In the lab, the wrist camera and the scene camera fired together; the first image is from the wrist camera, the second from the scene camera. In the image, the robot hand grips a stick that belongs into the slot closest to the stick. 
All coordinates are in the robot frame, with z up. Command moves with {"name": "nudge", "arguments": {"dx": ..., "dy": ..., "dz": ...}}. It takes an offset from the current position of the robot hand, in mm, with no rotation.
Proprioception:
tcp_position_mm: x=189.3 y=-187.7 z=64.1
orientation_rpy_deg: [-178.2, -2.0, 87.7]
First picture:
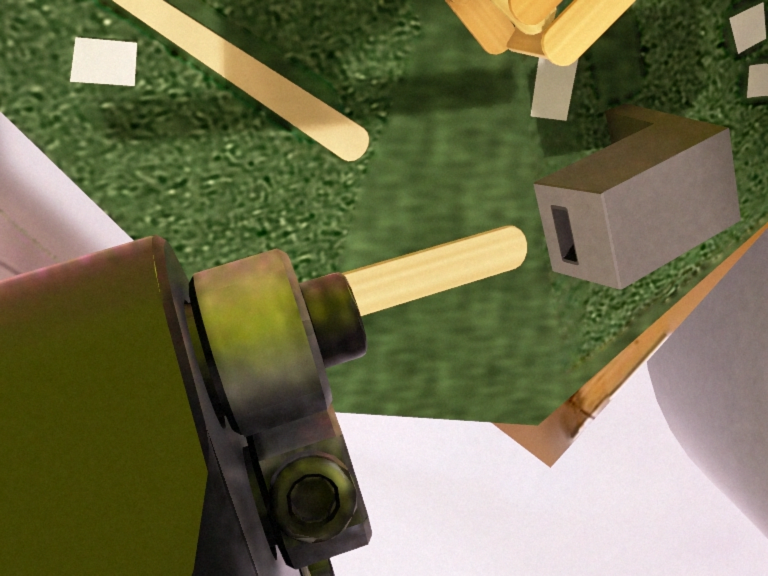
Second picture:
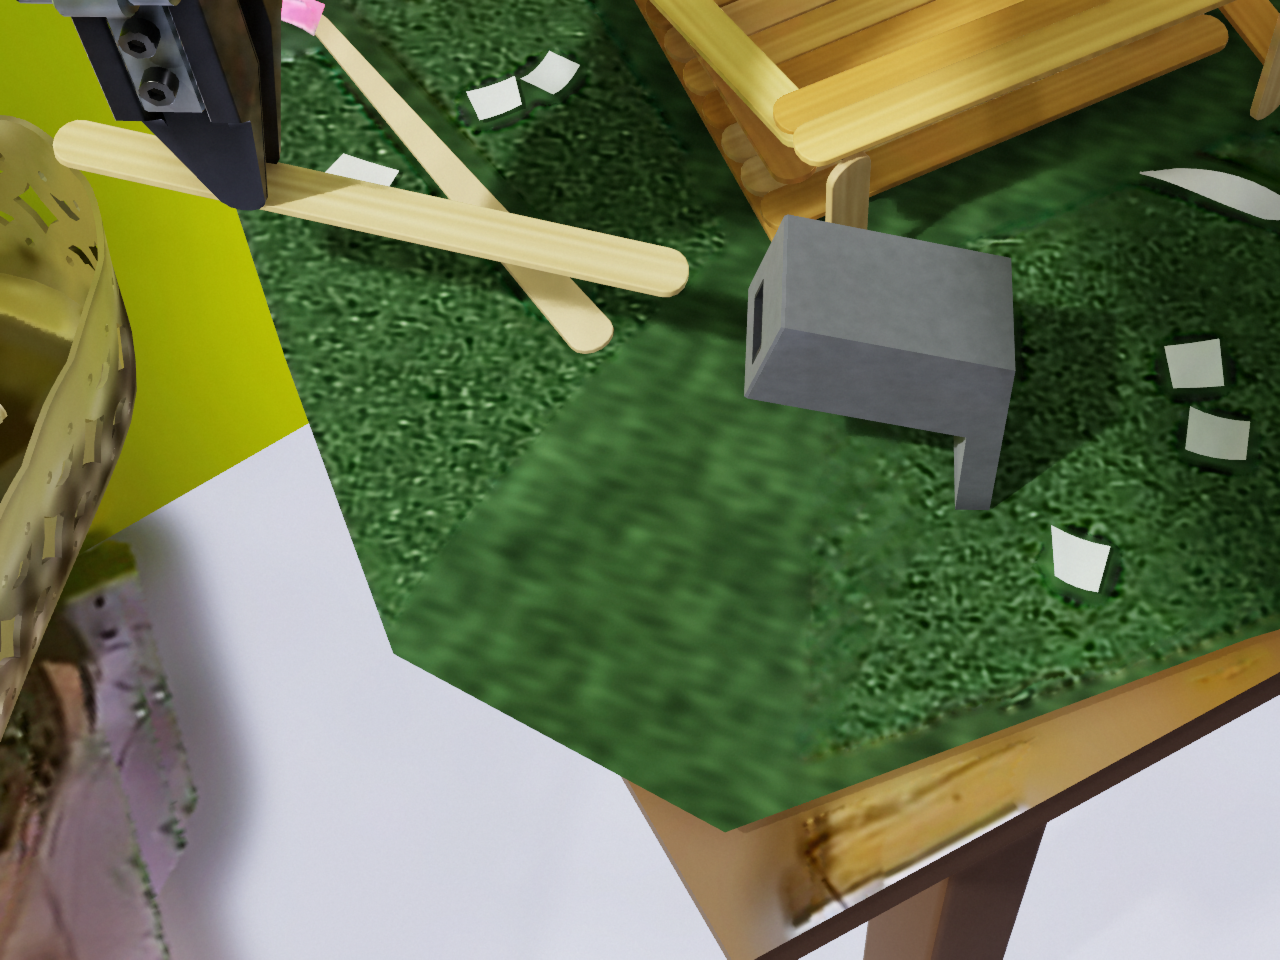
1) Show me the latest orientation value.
[-178.2, -2.0, 87.7]
